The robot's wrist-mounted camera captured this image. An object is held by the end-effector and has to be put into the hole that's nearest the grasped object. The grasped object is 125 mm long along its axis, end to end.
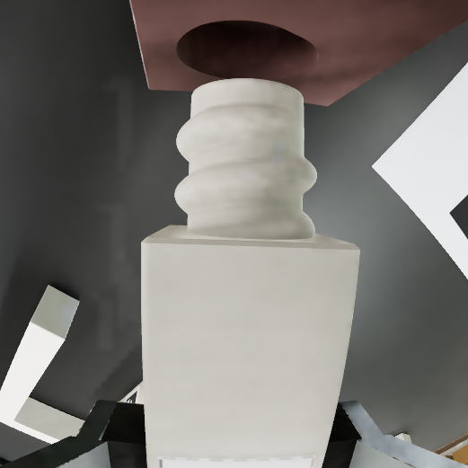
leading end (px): (247, 96)
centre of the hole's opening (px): (249, 54)
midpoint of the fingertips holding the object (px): (228, 429)
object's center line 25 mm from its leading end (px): (244, 232)
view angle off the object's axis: 72°
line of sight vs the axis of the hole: 64°
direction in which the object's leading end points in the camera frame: [0.03, -0.99, -0.13]
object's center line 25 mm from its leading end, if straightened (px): (242, 232)
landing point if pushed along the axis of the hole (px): (248, 61)

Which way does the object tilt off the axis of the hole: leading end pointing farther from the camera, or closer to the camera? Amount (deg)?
1° closer

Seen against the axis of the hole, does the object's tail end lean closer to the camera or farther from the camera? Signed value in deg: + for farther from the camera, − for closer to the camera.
1

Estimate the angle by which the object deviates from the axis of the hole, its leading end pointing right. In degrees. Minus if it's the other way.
-1

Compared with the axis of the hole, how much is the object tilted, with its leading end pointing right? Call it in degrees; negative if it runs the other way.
-1

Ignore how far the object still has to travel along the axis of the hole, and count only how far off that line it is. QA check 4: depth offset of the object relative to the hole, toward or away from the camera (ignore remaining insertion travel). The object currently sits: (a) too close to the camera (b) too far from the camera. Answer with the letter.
b
